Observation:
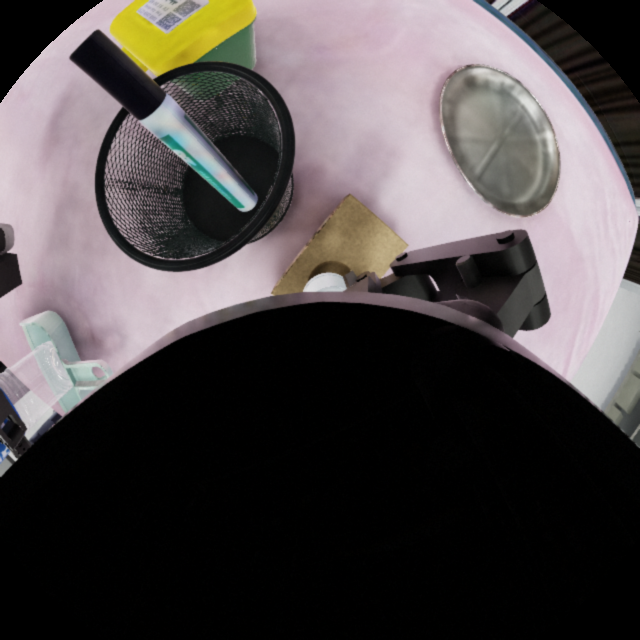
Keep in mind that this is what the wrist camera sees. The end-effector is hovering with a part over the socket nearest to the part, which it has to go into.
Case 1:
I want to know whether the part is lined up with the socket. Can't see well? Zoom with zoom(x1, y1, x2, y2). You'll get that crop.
zoom(270, 240, 380, 350)
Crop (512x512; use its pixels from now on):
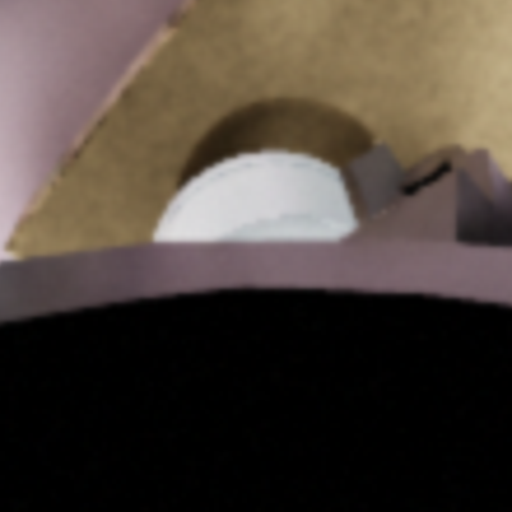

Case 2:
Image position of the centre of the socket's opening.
(287, 207)

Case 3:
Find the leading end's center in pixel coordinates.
(268, 260)

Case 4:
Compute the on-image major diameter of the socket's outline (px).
223 px

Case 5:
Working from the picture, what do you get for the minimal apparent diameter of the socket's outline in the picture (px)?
215 px

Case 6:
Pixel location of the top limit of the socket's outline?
(289, 97)

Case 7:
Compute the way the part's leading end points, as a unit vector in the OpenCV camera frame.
[-0.09, -0.51, 0.86]

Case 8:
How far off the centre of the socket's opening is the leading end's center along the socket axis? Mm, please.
Can't tell exactly when looking along the axis: probably 8 to 26 mm. A side view would settle it.

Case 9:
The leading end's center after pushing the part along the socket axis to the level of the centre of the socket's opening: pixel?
(261, 237)

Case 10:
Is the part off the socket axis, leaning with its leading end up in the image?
yes

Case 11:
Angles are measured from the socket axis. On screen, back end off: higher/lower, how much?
Lower, 10°

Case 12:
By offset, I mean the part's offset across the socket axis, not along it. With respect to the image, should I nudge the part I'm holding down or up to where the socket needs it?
up

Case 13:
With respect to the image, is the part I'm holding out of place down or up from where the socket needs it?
down

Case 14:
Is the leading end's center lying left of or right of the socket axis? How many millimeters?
left, 3.5 mm

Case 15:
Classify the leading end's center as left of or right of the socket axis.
left
